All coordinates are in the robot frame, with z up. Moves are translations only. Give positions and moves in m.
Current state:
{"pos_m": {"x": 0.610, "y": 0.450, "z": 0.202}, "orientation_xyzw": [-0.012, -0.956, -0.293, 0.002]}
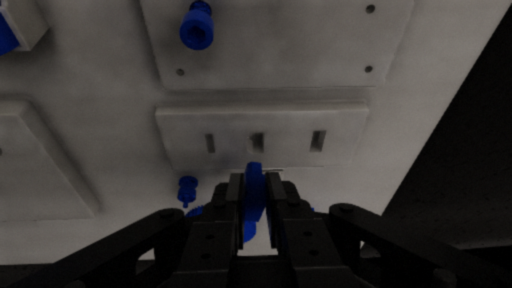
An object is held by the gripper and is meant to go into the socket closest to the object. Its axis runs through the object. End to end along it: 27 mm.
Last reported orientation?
[-0.012, -0.956, -0.293, 0.002]
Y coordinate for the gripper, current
0.450
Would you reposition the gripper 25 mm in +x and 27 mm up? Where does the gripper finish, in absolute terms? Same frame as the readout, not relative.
{"x": 0.635, "y": 0.450, "z": 0.229}
